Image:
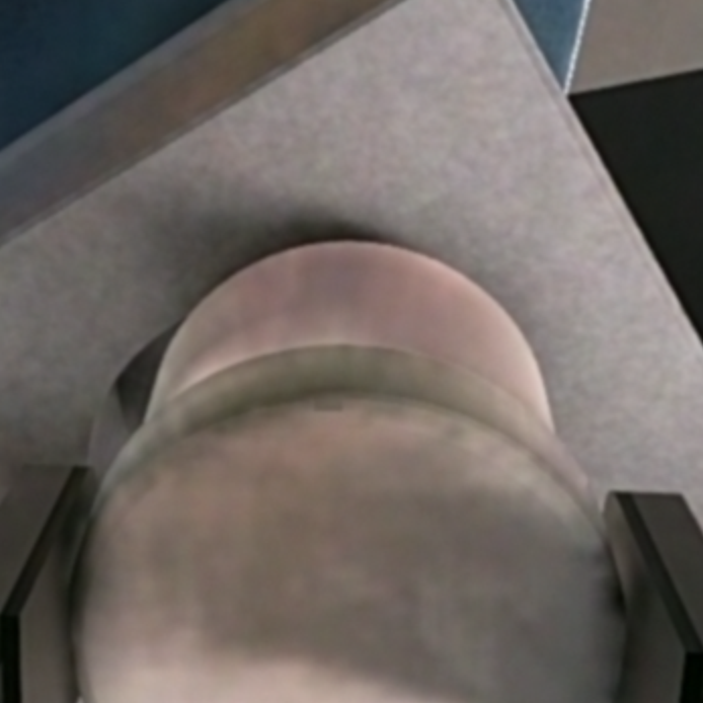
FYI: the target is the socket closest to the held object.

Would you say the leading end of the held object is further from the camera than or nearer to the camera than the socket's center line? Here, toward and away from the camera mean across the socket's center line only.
Nearer
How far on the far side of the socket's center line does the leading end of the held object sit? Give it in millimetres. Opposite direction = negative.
-14.1
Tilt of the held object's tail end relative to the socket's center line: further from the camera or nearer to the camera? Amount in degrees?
0°
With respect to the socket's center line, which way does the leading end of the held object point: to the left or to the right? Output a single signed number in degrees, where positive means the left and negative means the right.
-1
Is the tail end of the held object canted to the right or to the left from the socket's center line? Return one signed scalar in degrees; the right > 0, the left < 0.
-1
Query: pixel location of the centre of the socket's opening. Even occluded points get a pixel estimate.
[287, 481]
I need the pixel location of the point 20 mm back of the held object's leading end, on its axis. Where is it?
[345, 498]
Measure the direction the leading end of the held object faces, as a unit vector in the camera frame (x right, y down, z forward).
[0.08, -0.43, 0.90]
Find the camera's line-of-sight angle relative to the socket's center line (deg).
29
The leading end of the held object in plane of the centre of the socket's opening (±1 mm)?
No
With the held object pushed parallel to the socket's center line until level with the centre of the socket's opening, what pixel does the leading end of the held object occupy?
[347, 386]
